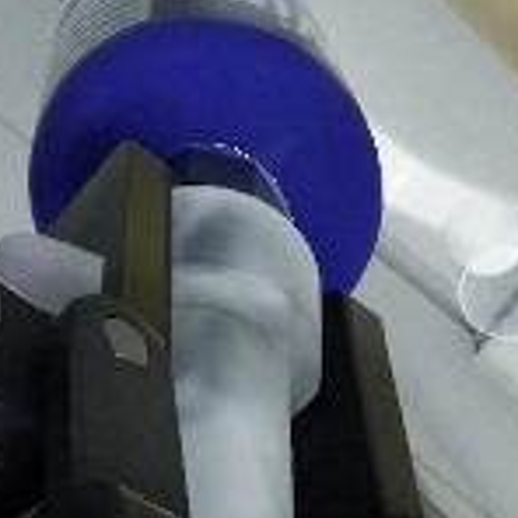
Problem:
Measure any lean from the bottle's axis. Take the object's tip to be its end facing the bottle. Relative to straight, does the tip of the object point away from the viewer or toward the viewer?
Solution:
toward
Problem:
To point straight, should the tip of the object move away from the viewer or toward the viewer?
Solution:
away
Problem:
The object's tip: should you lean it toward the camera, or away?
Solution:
away
